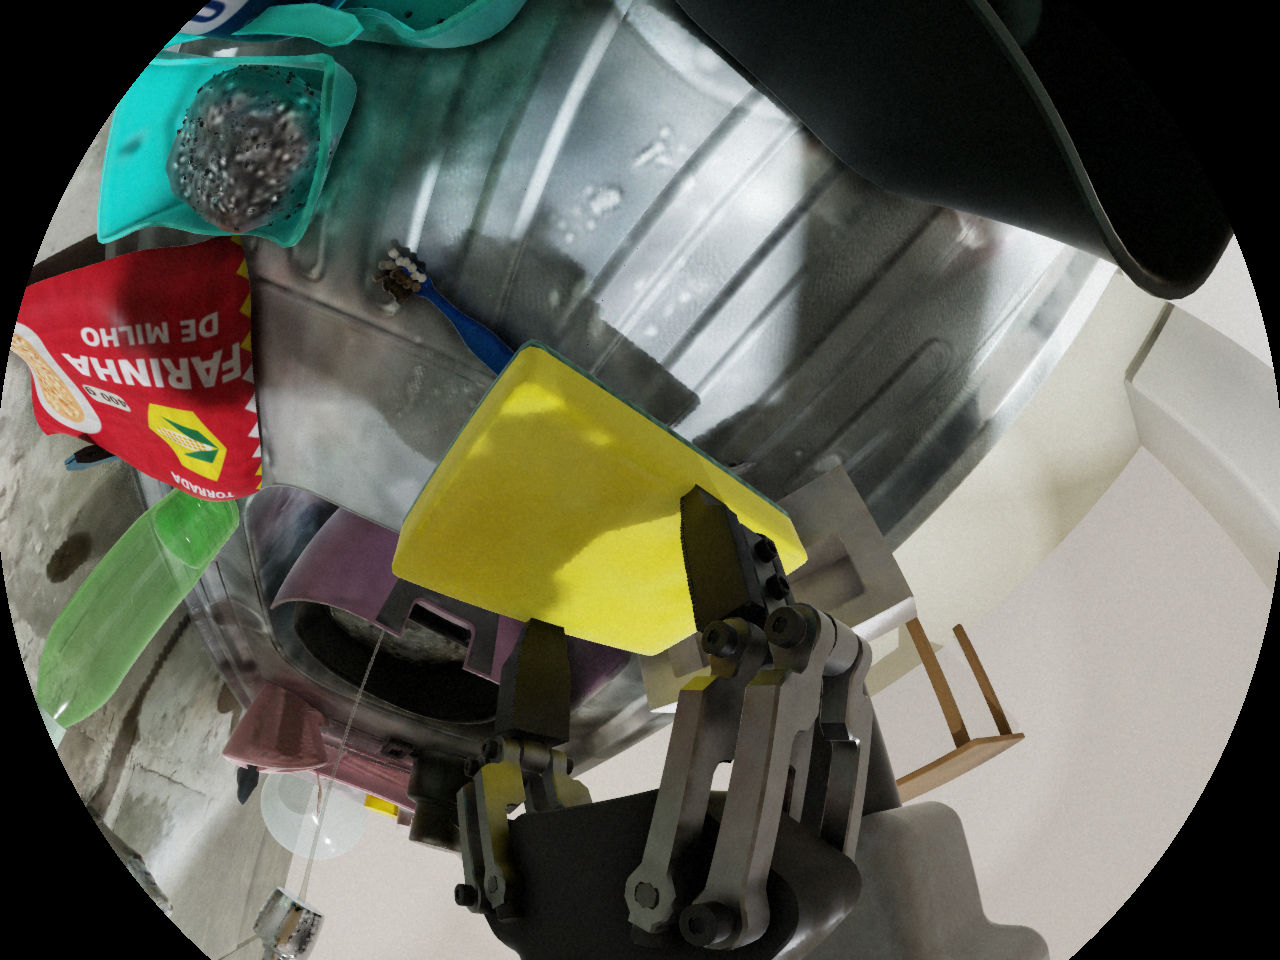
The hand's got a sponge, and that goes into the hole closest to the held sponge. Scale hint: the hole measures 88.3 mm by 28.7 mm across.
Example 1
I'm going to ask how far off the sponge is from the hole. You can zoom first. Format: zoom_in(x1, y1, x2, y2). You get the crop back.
zoom_in(310, 200, 1070, 960)
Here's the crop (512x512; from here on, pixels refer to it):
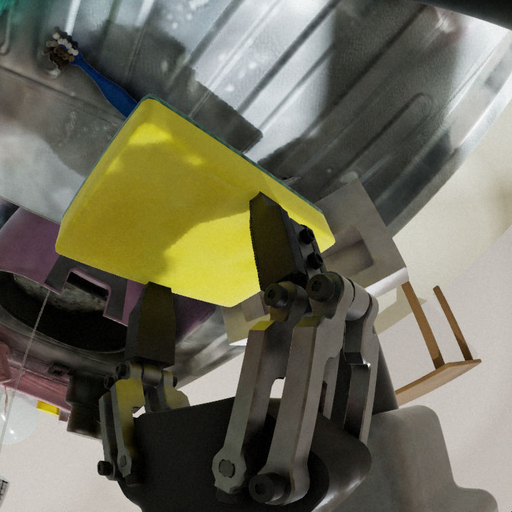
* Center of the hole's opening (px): [299, 276]
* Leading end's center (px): [275, 263]
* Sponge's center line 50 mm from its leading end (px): [213, 237]
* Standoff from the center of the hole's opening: 11 mm
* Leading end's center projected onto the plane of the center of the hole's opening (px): [282, 267]
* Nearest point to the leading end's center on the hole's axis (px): [292, 272]
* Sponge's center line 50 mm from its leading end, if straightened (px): [228, 239]
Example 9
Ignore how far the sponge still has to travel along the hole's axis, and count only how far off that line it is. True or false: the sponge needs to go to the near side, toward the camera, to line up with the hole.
True
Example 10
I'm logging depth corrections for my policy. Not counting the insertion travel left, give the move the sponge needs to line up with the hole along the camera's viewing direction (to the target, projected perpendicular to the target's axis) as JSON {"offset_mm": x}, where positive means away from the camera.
{"offset_mm": -14}
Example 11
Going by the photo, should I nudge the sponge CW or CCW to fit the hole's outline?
Nudge it 2° CW.
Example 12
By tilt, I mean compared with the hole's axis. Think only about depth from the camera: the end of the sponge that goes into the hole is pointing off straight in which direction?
Toward the camera
